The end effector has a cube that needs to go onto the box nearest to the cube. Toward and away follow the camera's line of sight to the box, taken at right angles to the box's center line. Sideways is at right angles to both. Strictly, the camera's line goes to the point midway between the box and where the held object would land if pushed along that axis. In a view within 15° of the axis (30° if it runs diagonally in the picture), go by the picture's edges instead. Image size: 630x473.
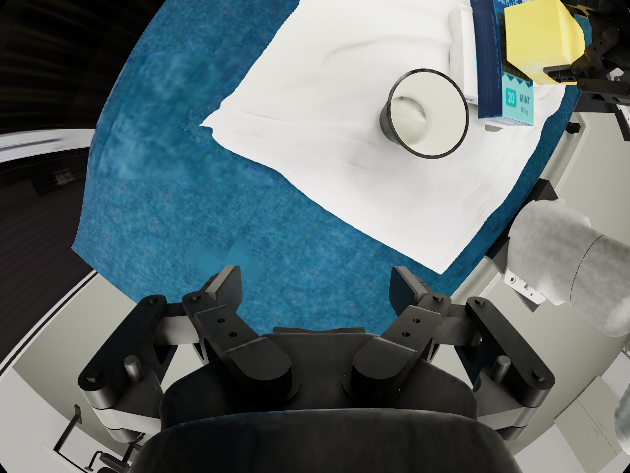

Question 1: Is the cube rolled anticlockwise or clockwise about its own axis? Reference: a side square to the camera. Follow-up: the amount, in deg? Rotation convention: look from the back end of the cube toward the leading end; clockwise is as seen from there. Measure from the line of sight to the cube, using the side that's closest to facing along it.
Clockwise, 32.0°
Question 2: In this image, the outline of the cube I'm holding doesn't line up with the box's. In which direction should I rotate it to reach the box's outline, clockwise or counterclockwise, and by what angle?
Counterclockwise, 5.7°.
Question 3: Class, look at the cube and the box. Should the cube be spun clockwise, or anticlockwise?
anticlockwise
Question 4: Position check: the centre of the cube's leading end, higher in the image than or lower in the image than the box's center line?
Lower
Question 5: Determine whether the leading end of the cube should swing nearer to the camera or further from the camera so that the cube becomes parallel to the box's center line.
Further
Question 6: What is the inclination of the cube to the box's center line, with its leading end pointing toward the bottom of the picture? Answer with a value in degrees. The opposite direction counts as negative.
-8.2
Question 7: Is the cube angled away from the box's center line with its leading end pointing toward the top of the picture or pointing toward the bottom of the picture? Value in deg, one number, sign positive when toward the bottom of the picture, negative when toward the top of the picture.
-8.2
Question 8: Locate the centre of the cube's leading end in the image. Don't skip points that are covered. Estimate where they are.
(522, 47)
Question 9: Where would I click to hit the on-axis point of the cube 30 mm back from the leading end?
(543, 44)
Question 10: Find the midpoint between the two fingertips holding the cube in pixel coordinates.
(546, 43)
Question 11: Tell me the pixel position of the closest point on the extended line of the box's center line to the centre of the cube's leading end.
(521, 44)
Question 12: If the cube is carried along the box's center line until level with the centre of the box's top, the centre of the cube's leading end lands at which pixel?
(517, 49)
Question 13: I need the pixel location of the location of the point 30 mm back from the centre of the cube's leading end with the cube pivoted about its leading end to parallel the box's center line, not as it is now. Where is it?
(539, 41)
